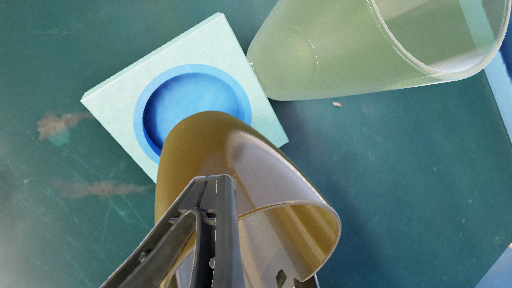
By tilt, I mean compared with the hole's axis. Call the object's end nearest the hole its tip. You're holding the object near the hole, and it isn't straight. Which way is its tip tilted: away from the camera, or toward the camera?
toward
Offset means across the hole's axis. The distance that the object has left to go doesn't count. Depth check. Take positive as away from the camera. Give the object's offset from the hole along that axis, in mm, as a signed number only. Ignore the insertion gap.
+11
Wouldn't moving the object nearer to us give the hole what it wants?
Yes
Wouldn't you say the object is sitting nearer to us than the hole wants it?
No
